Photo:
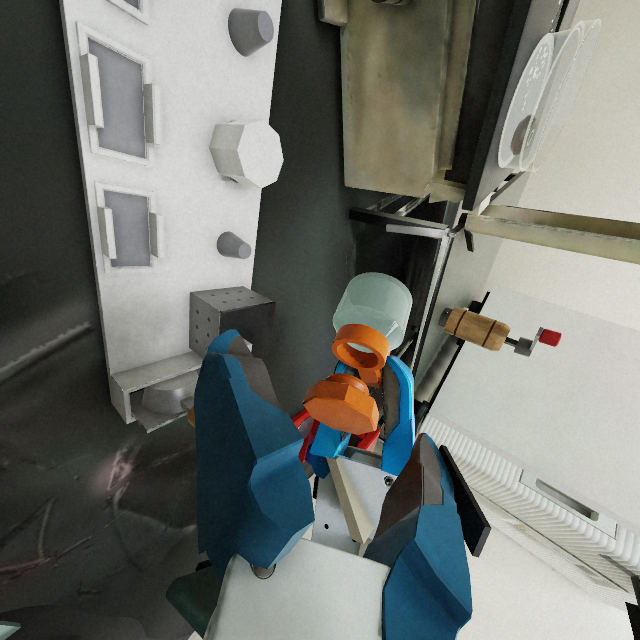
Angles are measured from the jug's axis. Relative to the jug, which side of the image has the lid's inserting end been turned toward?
Left
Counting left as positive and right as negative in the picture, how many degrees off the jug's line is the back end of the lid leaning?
-3°
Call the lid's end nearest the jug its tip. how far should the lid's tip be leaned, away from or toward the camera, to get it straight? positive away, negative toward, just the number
-5°
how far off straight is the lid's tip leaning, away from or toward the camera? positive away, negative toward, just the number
+5°
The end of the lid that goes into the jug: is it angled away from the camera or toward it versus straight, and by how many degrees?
Away from the camera, 5°
